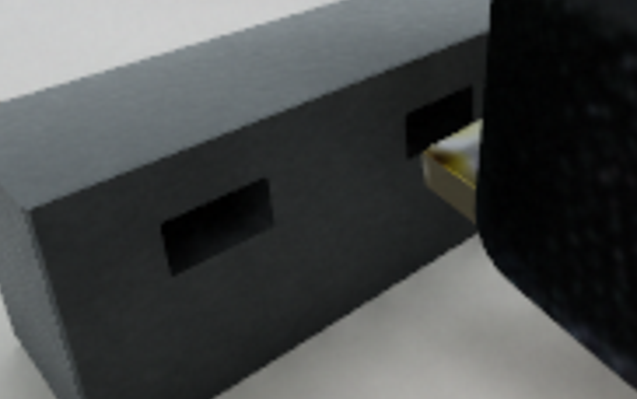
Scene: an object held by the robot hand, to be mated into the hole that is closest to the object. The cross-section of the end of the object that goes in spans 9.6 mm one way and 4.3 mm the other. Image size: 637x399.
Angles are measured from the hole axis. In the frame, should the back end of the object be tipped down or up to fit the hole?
up
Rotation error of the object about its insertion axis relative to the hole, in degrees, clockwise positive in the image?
-8
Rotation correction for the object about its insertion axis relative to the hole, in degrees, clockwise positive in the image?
+8
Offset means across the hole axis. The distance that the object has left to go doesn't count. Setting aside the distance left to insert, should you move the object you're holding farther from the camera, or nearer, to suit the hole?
Farther
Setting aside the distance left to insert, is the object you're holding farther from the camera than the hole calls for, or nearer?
Nearer
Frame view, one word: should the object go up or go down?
up
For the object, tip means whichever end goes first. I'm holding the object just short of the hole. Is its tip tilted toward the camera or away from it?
Away from the camera.
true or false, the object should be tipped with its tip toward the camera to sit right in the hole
true
